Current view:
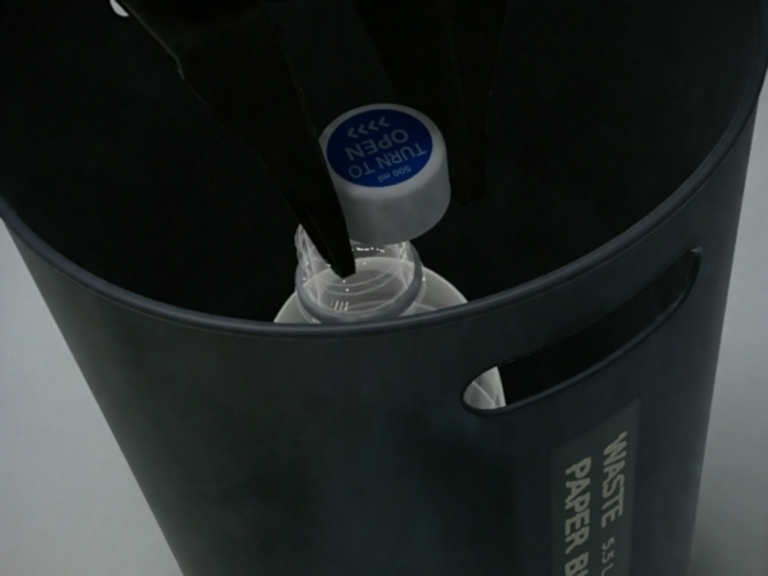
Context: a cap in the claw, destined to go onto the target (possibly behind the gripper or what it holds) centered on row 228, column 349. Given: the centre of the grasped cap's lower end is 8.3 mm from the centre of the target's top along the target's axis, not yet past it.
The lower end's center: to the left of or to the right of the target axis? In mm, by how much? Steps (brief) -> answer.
Lower end at (384, 195), target at (349, 228)
Gap along the axis ≈ 8.3 mm
Pushed straight on, it lands at (388, 219)
Its miss has a component of 40.3 px to the right
Scale that way ≈ 4.17 px/mm
Offset = 40.3 / 4.17 = 9.7 mm
Final answer: 9.7 mm right

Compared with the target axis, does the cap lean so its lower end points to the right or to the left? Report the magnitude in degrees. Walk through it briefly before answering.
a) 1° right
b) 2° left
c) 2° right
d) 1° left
Lower end at (384, 195)
10 mm back along its center line: (381, 166)
If it were straight, that would be at (380, 164)
The difference has a component of 1.3 px to the right
At about 4.31 px/mm, that's 1.3 / 4.31 = 0.3 mm
Its top leans asin(0.3 / 10) = 2° that way, so its lower end points to the left
Final answer: b

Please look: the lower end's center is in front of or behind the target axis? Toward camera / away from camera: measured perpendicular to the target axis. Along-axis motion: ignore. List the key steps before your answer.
Lower end at (384, 195), target at (349, 228)
Gap along the axis ≈ 8.3 mm
Pushed straight on, it lands at (388, 219)
Its miss has a component of 2.3 px away from the viewer
Scale that way ≈ 2.99 px/mm
Offset = 2.3 / 2.99 = 0.8 mm
Final answer: behind

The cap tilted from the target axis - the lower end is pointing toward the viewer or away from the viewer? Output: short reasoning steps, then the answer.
If it were straight, the cap would be seen about 45° from end-on
It's seen about 42° from end-on
Its top leans 45 - 42 = 3° toward the viewer, so its lower end points away from the viewer
Final answer: away
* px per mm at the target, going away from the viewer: 3.0
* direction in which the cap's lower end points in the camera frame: [0.08, 0.62, 0.78]
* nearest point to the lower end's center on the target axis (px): (345, 204)
